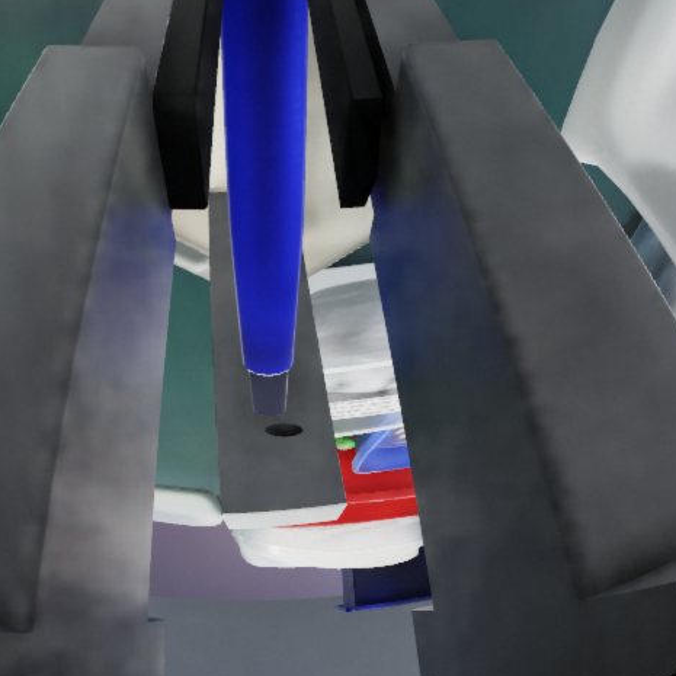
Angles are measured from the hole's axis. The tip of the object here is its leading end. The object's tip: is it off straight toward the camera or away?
Toward, by 14.0°.
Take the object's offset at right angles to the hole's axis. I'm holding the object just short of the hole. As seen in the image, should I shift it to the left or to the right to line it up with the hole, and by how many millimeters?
To the right, 3.3 mm
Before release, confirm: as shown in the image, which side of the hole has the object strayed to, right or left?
Left
